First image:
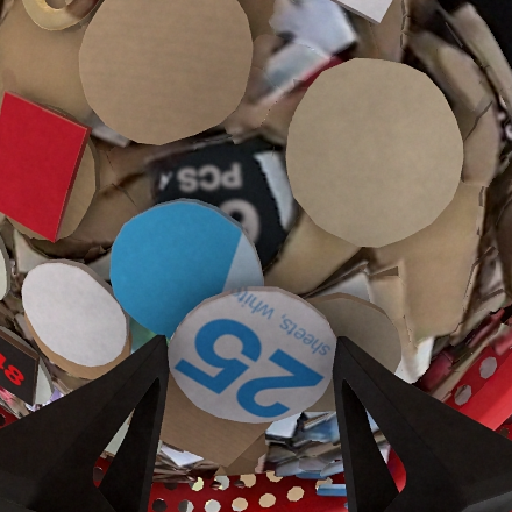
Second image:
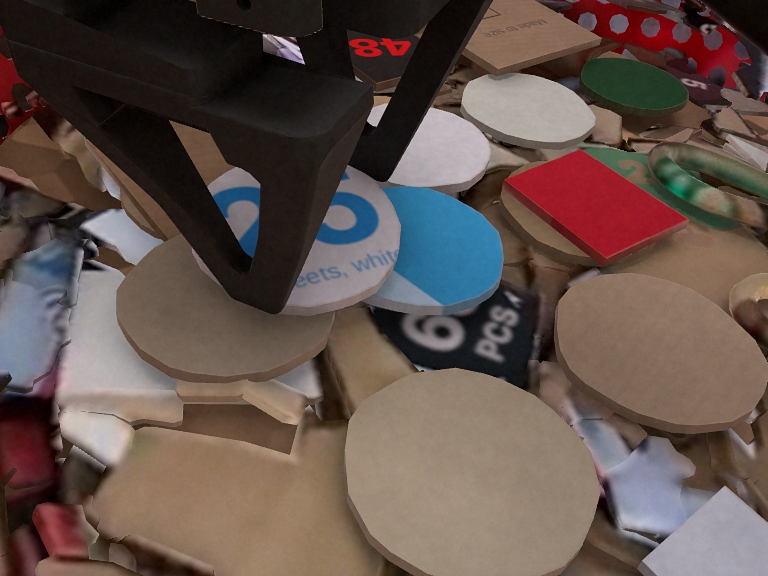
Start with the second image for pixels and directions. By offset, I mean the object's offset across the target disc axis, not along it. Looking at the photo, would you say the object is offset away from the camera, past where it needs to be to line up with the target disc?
Yes
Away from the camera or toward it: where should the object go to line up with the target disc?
Toward it
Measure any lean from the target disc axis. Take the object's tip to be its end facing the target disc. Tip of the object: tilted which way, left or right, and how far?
2° to the left
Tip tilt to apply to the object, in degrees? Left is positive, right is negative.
-2°
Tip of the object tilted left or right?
Left
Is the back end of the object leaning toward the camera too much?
Yes
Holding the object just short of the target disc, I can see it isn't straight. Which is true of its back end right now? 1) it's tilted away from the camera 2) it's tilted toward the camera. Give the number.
2
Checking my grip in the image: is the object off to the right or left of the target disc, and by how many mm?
Right, 18.4 mm
